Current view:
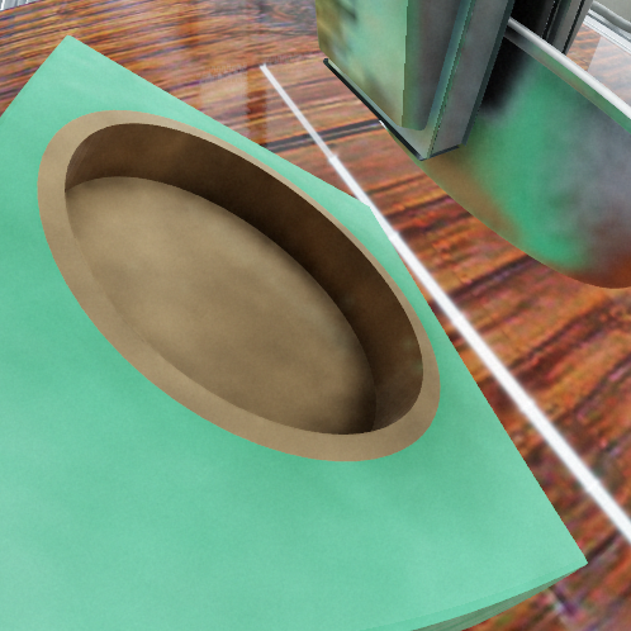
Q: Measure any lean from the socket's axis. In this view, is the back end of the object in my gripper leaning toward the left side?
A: Yes

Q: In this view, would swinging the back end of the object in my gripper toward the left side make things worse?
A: Yes

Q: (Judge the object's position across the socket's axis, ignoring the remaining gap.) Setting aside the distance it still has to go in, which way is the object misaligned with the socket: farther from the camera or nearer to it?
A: Farther

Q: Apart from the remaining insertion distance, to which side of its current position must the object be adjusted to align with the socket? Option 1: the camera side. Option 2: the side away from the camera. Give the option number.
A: 1

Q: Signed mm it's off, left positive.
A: -21.6 mm

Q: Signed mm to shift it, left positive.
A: 21.6 mm

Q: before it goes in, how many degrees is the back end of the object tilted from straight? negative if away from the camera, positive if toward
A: +9°

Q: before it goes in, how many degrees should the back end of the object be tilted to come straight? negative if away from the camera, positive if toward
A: -9°
